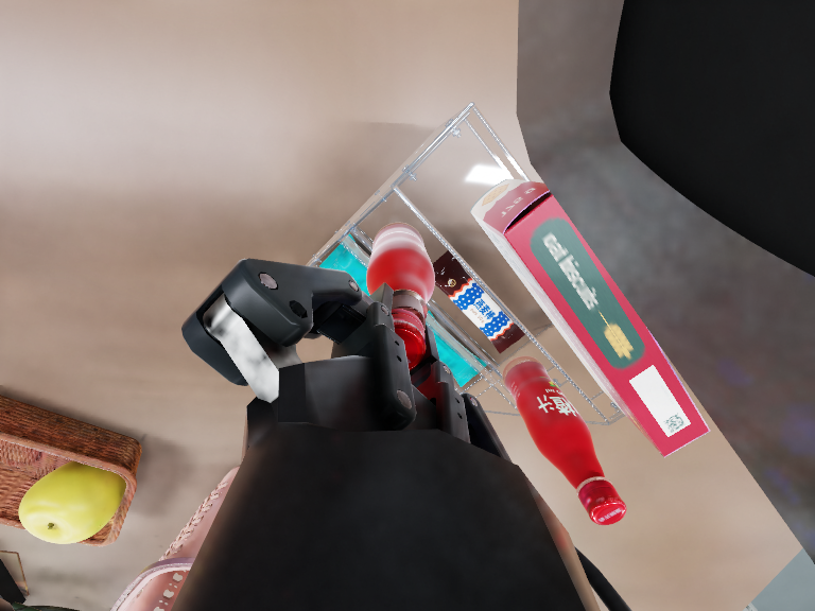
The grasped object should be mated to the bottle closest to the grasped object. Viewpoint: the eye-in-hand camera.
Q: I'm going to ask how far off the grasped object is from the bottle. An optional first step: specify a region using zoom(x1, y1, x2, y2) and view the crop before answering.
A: zoom(330, 280, 440, 390)
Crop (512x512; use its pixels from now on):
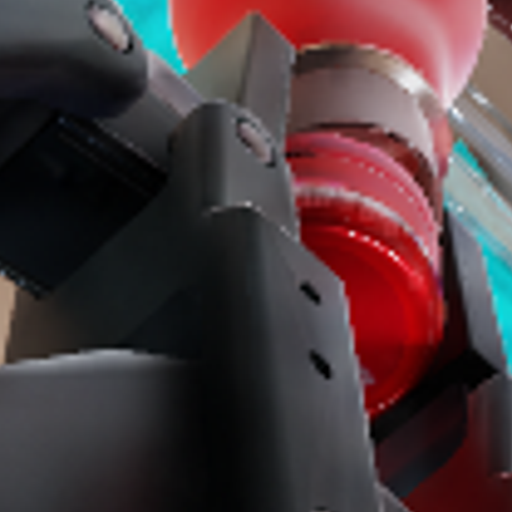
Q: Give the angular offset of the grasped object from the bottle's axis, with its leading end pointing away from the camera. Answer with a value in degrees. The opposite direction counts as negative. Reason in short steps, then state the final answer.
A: Leading end at (312, 243)
10 mm back along its center line: (310, 286)
If it were straight, that would be at (313, 287)
The difference has a component of 0.8 px toward the camera
At about 8.16 px/mm, that's 0.8 / 8.16 = 0.1 mm
Its tail end leans asin(0.1 / 10) = 1° that way, so its leading end points away from the camera
=> 1
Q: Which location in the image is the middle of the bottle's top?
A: (343, 212)
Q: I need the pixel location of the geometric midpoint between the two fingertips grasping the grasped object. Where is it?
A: (305, 186)
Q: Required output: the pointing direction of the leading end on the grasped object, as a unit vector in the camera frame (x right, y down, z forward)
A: [-0.01, -0.39, 0.92]
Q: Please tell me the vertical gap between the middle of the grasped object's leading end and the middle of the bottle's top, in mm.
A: 7.4 mm
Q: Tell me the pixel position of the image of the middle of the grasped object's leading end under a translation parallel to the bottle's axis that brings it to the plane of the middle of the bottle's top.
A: (311, 213)
